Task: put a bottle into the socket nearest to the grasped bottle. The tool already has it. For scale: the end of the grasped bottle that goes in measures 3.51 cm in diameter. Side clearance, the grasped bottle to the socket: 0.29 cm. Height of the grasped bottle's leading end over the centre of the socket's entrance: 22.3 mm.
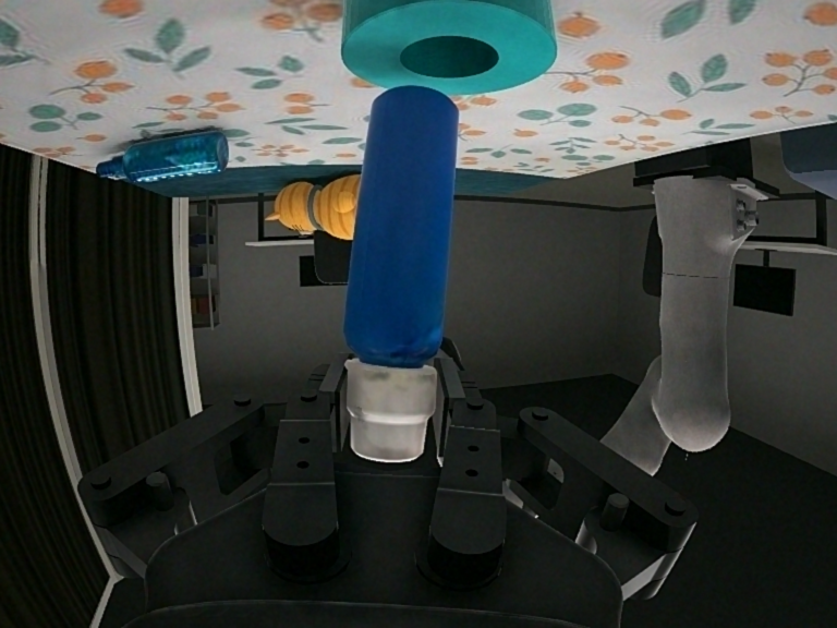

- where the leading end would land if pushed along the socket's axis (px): [415, 58]
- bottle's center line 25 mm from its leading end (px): [409, 161]
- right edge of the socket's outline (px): [498, 60]

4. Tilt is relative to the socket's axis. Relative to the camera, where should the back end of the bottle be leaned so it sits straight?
Away from the camera

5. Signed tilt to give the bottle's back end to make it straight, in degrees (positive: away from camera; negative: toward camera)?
+10.8°
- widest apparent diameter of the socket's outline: 99 px
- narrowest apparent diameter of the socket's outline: 42 px
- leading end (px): [415, 106]
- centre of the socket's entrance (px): [449, 59]
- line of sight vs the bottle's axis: 59.3°
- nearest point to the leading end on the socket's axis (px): [450, 106]
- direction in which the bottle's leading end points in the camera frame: [0.09, -1.00, 0.03]

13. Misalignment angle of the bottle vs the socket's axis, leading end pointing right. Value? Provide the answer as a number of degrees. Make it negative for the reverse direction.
5.2

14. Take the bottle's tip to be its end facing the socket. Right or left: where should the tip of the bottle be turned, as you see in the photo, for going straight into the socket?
left
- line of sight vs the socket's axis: 63.2°
